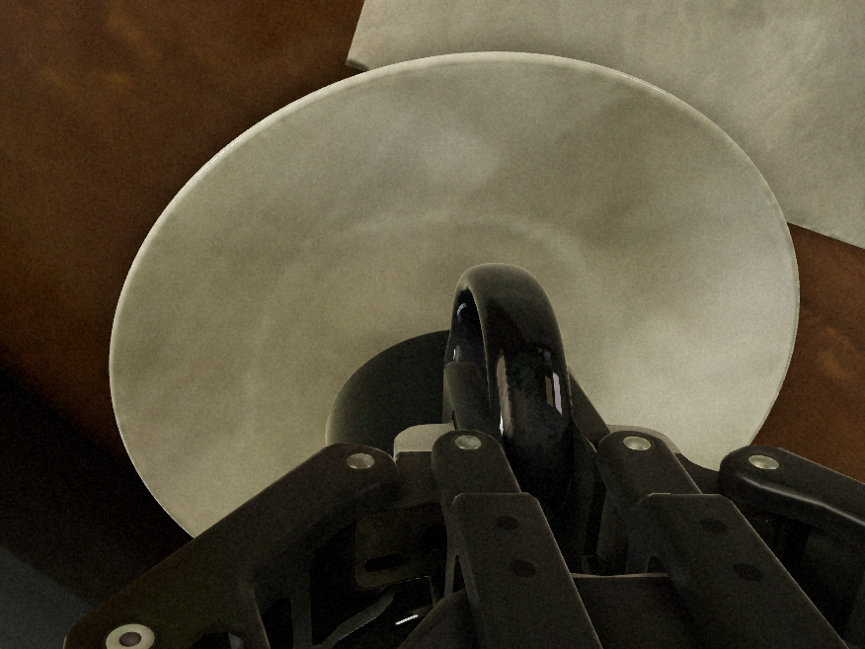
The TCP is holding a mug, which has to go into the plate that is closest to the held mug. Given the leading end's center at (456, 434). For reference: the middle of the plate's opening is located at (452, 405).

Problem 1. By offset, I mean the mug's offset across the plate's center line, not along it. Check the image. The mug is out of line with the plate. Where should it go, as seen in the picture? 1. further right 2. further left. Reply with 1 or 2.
1

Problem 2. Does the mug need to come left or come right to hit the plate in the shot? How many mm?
Right, 1 mm

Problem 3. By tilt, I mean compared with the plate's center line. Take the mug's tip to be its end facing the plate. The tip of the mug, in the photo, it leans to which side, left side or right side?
right
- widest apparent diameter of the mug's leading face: 264 px
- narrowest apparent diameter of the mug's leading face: 195 px
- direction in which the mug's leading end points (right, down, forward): [0.00, -0.61, 0.79]
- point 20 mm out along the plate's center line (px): (462, 447)

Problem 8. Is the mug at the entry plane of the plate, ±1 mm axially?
no
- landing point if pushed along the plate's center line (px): (450, 407)
